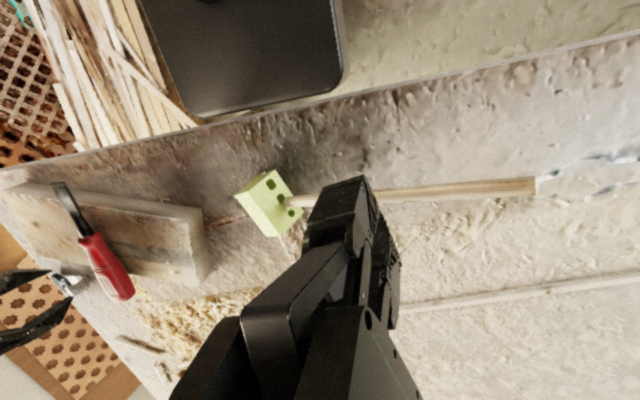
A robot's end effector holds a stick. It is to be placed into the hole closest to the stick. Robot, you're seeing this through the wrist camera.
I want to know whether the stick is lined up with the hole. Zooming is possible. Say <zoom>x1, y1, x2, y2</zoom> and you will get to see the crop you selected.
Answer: <zoom>240, 150, 340, 250</zoom>
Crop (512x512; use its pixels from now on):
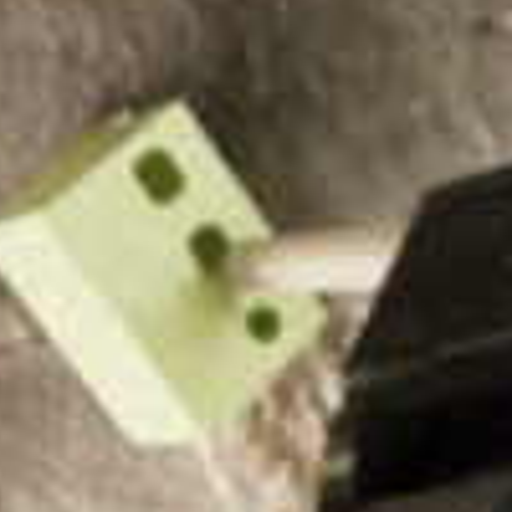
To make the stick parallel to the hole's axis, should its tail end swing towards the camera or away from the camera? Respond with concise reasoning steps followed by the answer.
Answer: Leading end at x=242, y=266
30 mm back along its center line: x=342, y=260
If it were straight, that would be at x=331, y=247
The difference has a component of 8.7 px away from the camera
At about 4.17 px/mm, that's 8.7 / 4.17 = 2.1 mm
Its tail end leans asin(2.1 / 30) = 4° that way, so its leading end points towards the camera
Answer: towards
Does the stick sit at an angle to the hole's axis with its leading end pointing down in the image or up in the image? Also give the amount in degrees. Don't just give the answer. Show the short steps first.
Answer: Leading end at x=242, y=266
30 mm back along its center line: x=342, y=260
If it were straight, that would be at x=331, y=247
The difference has a component of 14.7 px down in the image
At about 5.31 px/mm, that's 14.7 / 5.31 = 2.8 mm
Its tail end leans asin(2.8 / 30) = 5° that way, so its leading end points up in the image
Answer: up, 5 degrees
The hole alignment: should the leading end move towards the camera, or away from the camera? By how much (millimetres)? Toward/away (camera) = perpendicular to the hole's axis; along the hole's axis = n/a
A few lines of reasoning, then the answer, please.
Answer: Leading end at x=242, y=266, hole at x=212, y=251
Gap along the axis ≈ 6.5 mm
Pushed straight in, it lands at x=225, y=270
Its miss has a component of 8.1 px away from the camera
Scale that way ≈ 4.06 px/mm
Offset = 8.1 / 4.06 = 2.0 mm
Answer: towards, 2.0 mm
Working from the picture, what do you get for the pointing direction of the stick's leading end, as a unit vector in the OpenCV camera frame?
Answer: [-0.72, 0.05, 0.70]
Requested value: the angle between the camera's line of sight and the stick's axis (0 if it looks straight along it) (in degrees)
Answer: 39 degrees
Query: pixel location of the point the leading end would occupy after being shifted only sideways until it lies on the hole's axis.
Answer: x=229, y=247
